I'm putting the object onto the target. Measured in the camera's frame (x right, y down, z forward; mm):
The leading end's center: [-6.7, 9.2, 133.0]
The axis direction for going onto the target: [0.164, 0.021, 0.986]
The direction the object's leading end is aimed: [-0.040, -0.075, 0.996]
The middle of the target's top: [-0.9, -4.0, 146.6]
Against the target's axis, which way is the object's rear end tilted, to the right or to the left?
right
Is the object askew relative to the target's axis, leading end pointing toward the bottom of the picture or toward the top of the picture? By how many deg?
up, 6°
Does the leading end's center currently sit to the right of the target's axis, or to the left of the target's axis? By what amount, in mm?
left, 3.6 mm
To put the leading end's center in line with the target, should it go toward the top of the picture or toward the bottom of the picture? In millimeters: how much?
up, 13.5 mm
